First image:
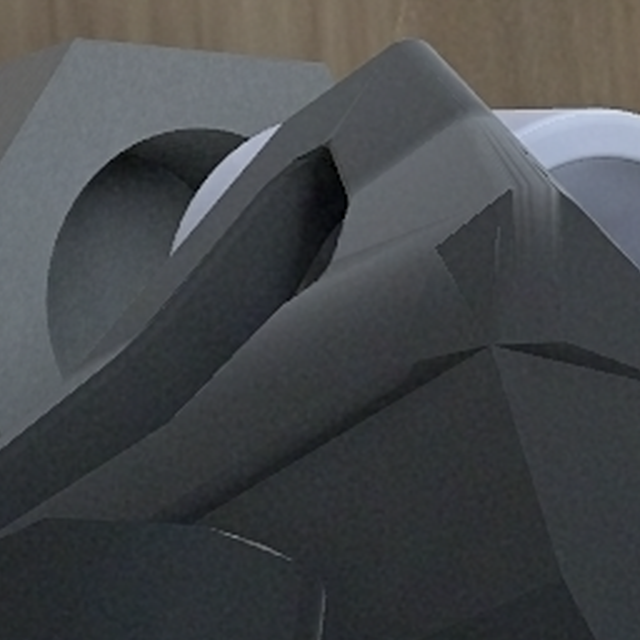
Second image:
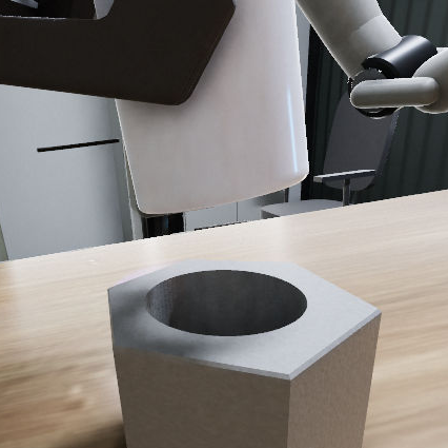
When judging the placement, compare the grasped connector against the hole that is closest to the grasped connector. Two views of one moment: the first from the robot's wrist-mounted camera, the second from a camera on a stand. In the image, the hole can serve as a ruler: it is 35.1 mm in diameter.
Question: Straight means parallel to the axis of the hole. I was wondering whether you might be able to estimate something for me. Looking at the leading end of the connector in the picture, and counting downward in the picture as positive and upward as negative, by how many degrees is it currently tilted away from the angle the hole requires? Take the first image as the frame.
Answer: -6°

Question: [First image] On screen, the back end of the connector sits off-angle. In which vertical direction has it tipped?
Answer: Down

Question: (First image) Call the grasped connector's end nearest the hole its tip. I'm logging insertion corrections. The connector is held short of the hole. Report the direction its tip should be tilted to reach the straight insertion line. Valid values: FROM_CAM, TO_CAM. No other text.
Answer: TO_CAM
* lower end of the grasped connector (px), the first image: (326,292)
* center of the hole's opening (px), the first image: (205,296)
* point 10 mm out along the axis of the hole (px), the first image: (254,294)
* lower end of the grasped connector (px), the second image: (217,195)
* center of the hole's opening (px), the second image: (220,296)
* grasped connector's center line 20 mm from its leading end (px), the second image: (201,92)
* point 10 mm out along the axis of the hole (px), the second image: (218,255)
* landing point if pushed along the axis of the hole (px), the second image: (220,296)
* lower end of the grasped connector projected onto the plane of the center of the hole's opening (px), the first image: (207,296)
